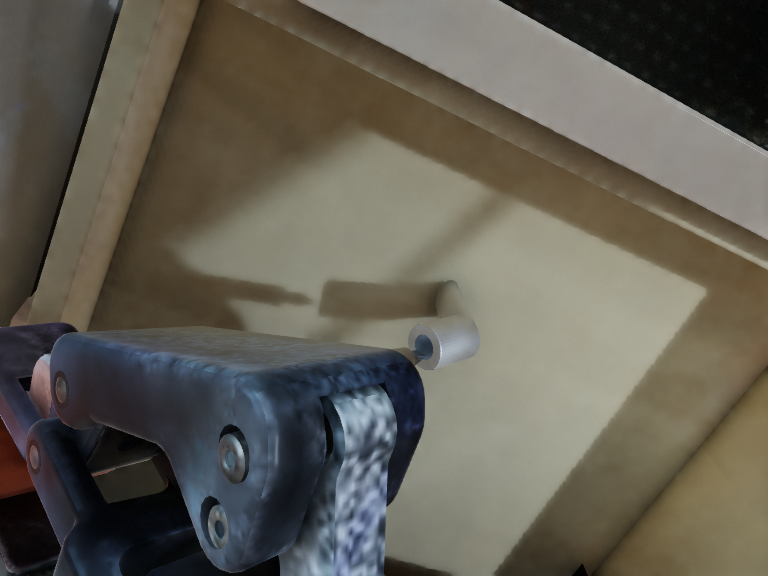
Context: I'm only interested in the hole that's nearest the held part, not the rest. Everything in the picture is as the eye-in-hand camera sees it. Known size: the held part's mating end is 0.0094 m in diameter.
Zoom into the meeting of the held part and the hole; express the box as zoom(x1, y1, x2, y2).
zoom(380, 300, 480, 400)
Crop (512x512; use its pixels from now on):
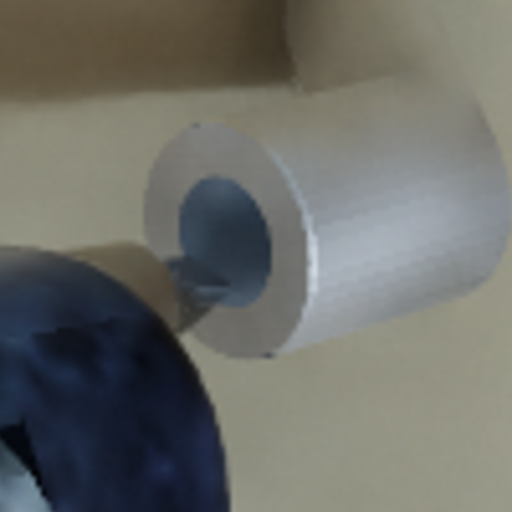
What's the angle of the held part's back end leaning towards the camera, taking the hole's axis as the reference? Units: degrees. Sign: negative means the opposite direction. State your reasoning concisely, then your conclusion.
If it were straight, the held part would be seen about 49° from end-on
It's seen about 40° from end-on
Its back end leans 49 - 40 = 9° nearer to the camera, so its leading end points further from the camera
=> +9
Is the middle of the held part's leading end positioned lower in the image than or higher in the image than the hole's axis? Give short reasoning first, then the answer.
Leading end at (227, 288), hole at (224, 241)
Gap along the axis ≈ 2.1 mm
Pushed straight in, it lands at (247, 282)
Its miss has a component of 45.2 px toward the bottom of the picture
Scale that way ≈ 13.17 px/mm
Offset = 45.2 / 13.17 = 3.4 mm
=> Lower
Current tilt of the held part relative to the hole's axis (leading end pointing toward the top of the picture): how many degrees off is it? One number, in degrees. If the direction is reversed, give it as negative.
-4
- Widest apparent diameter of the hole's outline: 135 px
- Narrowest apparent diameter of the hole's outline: 89 px
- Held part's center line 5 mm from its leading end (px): (185, 295)
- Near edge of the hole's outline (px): (268, 229)
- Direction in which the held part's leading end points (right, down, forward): [0.67, -0.03, 0.74]
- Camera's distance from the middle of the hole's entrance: 26.4 cm
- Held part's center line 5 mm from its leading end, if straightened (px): (179, 302)
